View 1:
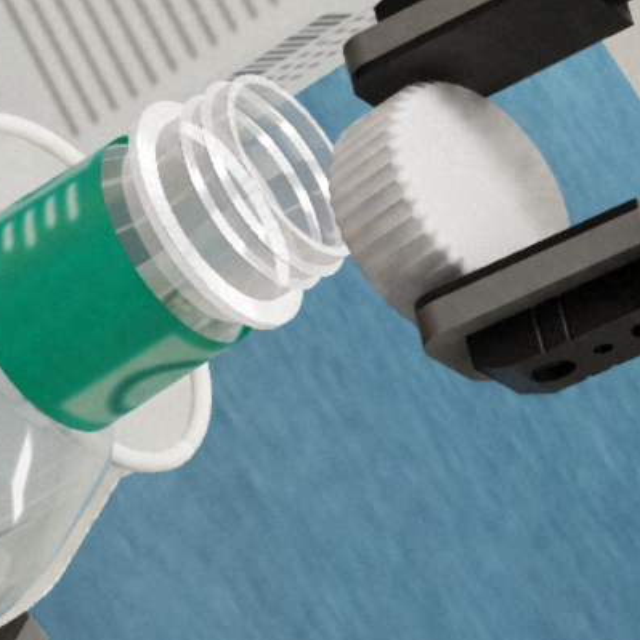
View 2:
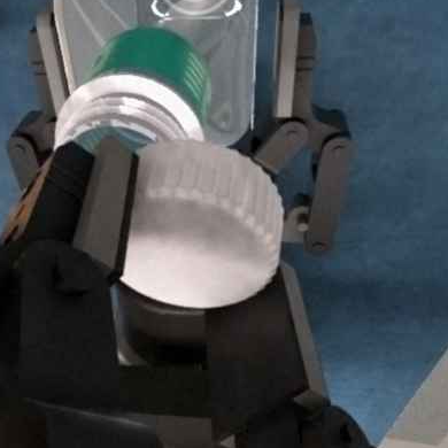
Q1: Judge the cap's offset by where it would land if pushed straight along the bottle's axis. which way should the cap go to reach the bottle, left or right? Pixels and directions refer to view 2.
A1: left

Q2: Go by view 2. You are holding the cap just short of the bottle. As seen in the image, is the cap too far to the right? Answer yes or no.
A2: Yes

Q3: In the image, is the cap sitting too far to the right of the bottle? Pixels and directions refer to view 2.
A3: Yes

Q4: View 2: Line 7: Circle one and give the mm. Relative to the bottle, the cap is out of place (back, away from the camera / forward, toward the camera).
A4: Forward, toward the camera, 5.1 mm

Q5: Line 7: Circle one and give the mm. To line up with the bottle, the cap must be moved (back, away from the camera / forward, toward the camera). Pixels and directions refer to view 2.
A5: Back, away from the camera, 5.1 mm

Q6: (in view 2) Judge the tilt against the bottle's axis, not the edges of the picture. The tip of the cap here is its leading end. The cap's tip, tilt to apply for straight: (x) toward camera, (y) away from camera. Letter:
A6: y
